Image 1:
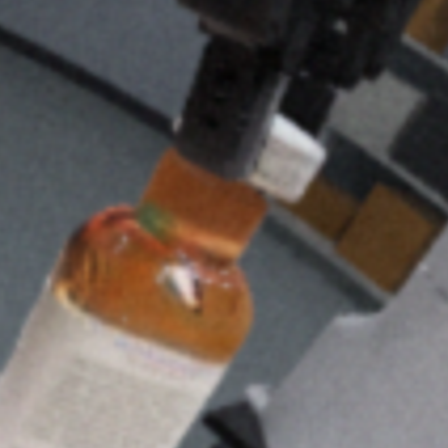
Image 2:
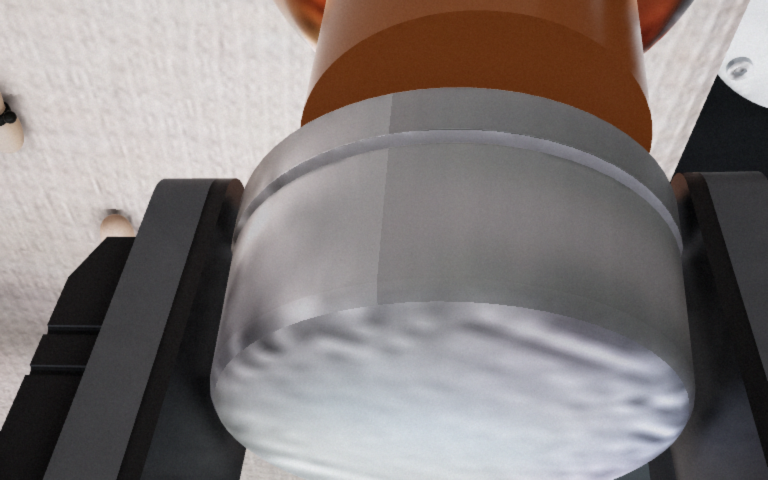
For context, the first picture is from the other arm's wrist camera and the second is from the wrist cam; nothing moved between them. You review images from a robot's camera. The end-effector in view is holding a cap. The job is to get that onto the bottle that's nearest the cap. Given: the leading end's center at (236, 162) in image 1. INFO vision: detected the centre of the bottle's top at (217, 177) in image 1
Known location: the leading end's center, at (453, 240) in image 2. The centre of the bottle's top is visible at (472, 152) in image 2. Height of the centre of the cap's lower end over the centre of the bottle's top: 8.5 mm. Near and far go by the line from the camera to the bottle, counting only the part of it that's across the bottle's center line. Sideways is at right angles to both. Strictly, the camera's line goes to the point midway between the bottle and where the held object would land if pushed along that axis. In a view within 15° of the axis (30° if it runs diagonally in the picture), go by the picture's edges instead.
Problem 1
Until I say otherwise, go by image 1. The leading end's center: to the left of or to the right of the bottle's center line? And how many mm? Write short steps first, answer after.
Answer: Leading end at (236, 162), bottle at (217, 177)
Gap along the axis ≈ 8.5 mm
Pushed straight on, it lands at (224, 183)
Its miss has a component of 8.2 px to the right
Scale that way ≈ 3.51 px/mm
Offset = 8.2 / 3.51 = 2.3 mm
=> Right, 2.3 mm
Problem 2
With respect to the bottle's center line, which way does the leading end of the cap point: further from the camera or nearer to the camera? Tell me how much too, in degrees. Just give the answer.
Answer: 0 degrees
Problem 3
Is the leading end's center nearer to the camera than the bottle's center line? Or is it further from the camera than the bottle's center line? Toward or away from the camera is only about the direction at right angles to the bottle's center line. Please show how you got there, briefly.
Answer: Image 1: leading end at (236, 162), bottle at (217, 177)
Image 2: leading end at (453, 240), bottle at (472, 152)
Let g be the gap along the axis, d the offset away from image 1's camera, and s the offset to the right in image 1
s ≈ 2.3 mm
In image 1 it looks 7.7 mm out along the axis: 0.97 g + 0.22 d = 7.7
In image 2 it looks -1.7 mm across the axis (right is positive): 0.94 d + 0.33 s = -1.7
Solving: g = 8.5 mm, d = -2.6 mm
=> Nearer
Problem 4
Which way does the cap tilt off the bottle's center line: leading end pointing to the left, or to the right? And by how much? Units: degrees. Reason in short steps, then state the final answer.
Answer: Leading end at (236, 162)
10 mm back along its center line: (251, 137)
If it were straight, that would be at (250, 136)
The difference has a component of 1.4 px to the right
At about 3.63 px/mm, that's 1.4 / 3.63 = 0.4 mm
Its rear end leans asin(0.4 / 10) = 2° that way, so its leading end points to the left
=> Left, 2 degrees
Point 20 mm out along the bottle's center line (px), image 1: (245, 127)
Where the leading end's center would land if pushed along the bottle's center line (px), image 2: (455, 173)
